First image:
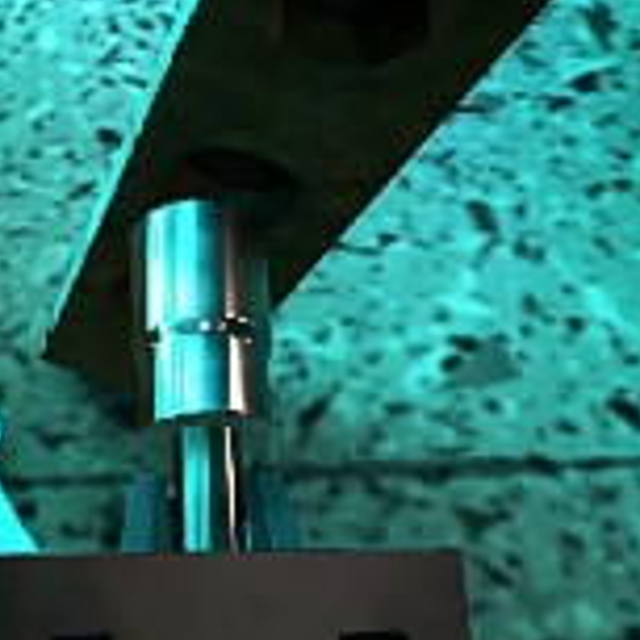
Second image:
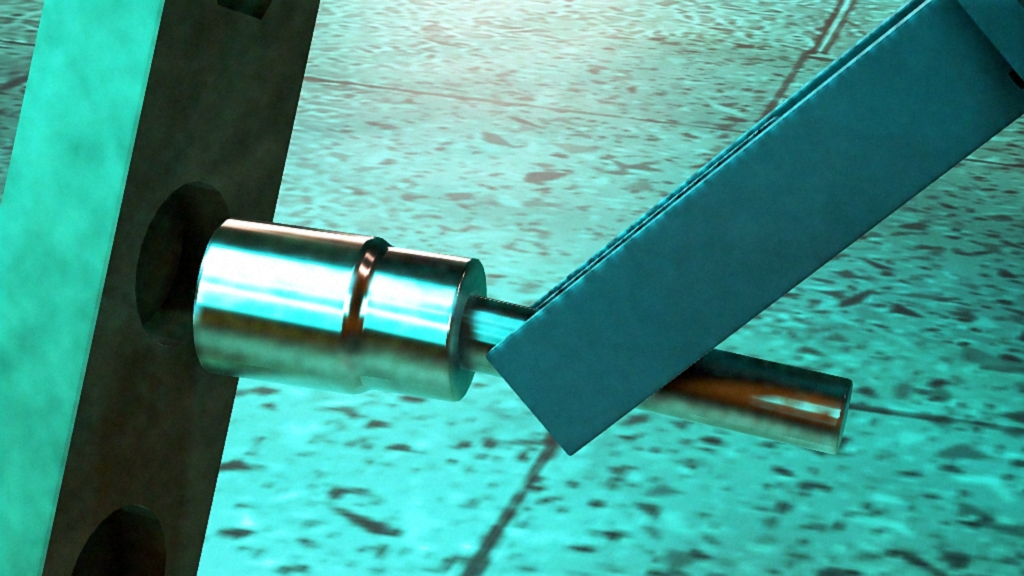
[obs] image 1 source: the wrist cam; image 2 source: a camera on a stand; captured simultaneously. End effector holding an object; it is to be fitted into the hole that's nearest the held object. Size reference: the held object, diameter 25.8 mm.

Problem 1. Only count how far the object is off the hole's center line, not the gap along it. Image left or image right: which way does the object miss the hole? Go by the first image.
Image left

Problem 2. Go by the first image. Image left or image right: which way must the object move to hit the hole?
Image right

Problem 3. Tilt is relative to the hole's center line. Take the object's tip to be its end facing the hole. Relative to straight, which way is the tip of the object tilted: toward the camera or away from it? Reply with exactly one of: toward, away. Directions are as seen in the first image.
away

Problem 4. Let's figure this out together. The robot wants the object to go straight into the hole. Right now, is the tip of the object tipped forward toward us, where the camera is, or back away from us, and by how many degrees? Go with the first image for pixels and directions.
Back away from us, 1.8 degrees.

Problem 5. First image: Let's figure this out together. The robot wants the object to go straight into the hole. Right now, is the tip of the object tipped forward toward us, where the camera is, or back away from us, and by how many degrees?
Back away from us, 1.8 degrees.

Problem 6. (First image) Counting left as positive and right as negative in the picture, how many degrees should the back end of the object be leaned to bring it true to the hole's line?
13.5°

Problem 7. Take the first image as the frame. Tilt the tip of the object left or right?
Right

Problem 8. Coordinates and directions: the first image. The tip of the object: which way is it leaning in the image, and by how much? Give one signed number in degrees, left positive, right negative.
13.5°

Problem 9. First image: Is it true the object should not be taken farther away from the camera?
Yes

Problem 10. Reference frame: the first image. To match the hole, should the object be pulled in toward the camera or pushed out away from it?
Pulled in
